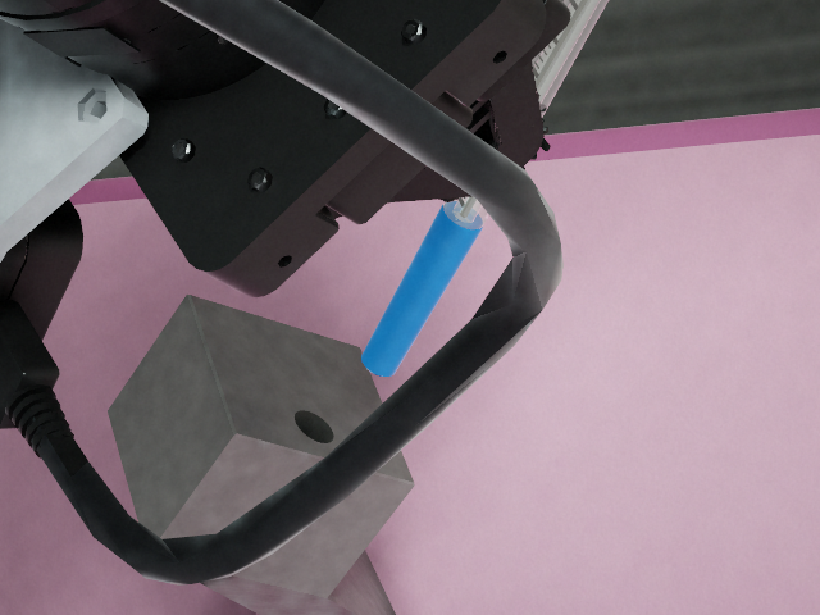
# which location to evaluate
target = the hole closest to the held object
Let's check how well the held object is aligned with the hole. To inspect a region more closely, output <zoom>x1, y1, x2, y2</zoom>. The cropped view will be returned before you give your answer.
<zoom>200, 240, 520, 560</zoom>
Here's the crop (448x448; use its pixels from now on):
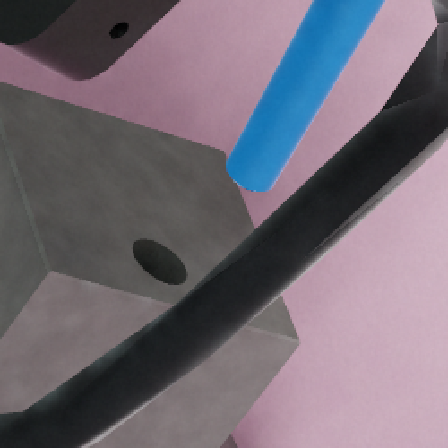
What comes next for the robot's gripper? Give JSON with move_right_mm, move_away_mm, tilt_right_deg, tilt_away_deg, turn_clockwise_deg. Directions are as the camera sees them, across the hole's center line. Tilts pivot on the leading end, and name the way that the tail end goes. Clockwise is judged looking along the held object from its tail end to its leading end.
{"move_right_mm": -3.0, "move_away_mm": 5.3, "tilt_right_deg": 6, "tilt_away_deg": 7, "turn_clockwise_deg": 0}
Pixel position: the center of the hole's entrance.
[159, 261]
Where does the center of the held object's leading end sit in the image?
[247, 177]
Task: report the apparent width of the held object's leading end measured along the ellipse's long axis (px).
53 px
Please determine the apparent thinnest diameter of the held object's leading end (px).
30 px
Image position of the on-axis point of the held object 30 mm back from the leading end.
[334, 24]
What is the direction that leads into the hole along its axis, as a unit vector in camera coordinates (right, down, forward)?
[-0.53, 0.72, 0.44]
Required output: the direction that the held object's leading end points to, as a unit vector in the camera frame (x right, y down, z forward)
[-0.42, 0.73, 0.54]
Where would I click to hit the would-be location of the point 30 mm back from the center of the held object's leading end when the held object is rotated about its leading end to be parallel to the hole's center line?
[359, 27]
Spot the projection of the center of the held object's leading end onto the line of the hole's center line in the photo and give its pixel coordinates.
[241, 151]
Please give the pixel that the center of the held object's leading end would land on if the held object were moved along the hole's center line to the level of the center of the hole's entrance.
[165, 288]
